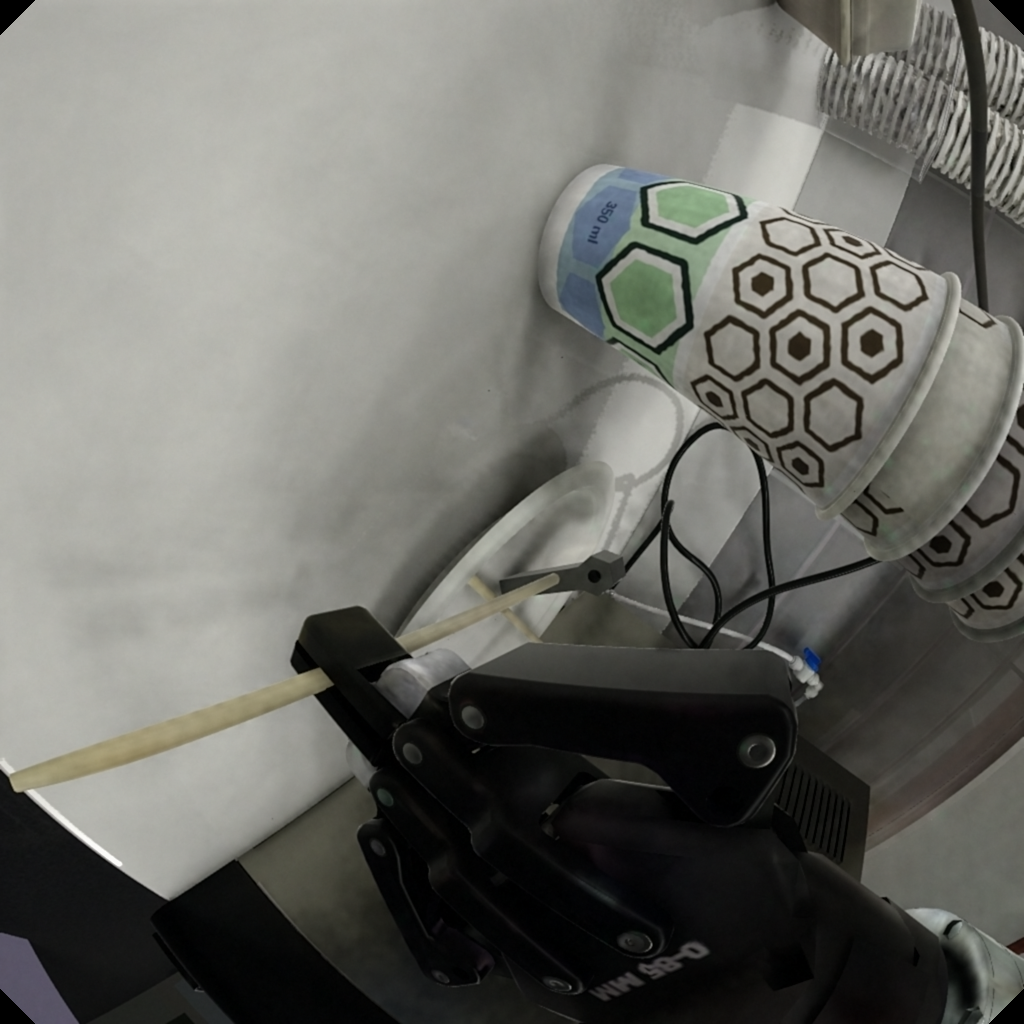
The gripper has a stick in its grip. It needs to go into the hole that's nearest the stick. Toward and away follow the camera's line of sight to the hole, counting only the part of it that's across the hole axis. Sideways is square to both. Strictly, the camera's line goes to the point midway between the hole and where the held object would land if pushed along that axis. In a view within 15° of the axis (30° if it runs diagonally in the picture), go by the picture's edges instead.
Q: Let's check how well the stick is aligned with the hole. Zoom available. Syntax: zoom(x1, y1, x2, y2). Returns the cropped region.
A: zoom(520, 530, 630, 640)
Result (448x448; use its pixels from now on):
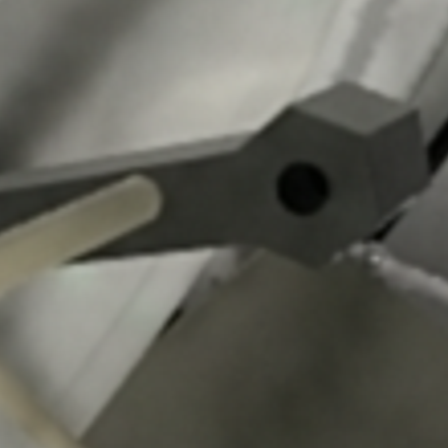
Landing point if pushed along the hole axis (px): (220, 163)
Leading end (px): (141, 198)
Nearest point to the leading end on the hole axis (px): (231, 227)
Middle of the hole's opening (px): (302, 188)
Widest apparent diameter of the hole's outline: 56 px
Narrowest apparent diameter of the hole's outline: 53 px
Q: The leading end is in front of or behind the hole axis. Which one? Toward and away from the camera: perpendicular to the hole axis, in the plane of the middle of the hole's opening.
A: Behind
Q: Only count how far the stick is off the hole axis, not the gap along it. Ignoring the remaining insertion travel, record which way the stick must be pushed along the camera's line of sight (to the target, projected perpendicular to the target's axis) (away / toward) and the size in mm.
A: Toward, 8.9 mm
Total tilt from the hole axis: 0.6°
